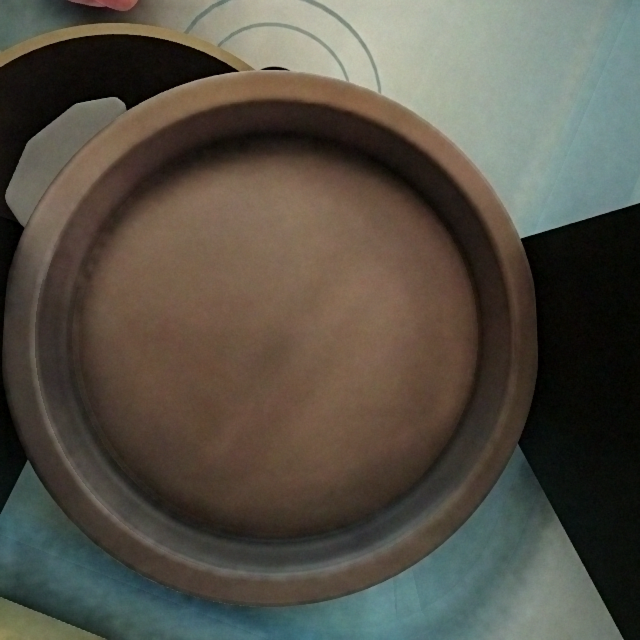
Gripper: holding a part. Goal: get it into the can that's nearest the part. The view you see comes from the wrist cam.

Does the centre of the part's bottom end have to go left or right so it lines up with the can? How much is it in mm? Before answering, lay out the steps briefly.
Leading end at (286, 335), can at (129, 229)
Gap along the axis ≈ 4.6 mm
Pushed straight in, it lands at (285, 336)
Its miss has a component of 157.3 px right
Scale that way ≈ 6.88 px/mm
Offset = 157.3 / 6.88 = 22.9 mm
Answer: left, 22.9 mm
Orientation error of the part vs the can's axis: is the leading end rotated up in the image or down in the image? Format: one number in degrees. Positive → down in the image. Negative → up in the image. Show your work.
Leading end at (286, 335)
10 mm back along its center line: (292, 337)
If it were straight, that would be at (290, 334)
The difference has a component of 2.9 px down in the image
At about 8.4 px/mm, that's 2.9 / 8.4 = 0.3 mm
Its back end leans asin(0.3 / 10) = 2° that way, so its leading end points up in the image
Answer: -2
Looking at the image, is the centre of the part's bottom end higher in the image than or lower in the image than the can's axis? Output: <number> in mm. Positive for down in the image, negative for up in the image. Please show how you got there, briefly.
Leading end at (286, 335), can at (129, 229)
Gap along the axis ≈ 4.6 mm
Pushed straight in, it lands at (285, 336)
Its miss has a component of 104.8 px down in the image
Scale that way ≈ 6.7 px/mm
Offset = 104.8 / 6.7 = 15.6 mm
Answer: 15.6
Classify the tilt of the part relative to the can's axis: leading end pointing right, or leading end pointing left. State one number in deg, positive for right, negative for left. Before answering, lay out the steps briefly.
Leading end at (286, 335)
10 mm back along its center line: (292, 337)
If it were straight, that would be at (290, 334)
The difference has a component of 2.0 px right
At about 8.4 px/mm, that's 2.0 / 8.4 = 0.2 mm
Its back end leans asin(0.2 / 10) = 1° that way, so its leading end points left
Answer: -1
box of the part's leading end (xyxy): [67, 132, 480, 541]
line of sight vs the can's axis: 21°
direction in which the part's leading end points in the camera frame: [-0.14, 0.01, 0.99]
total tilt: 2°
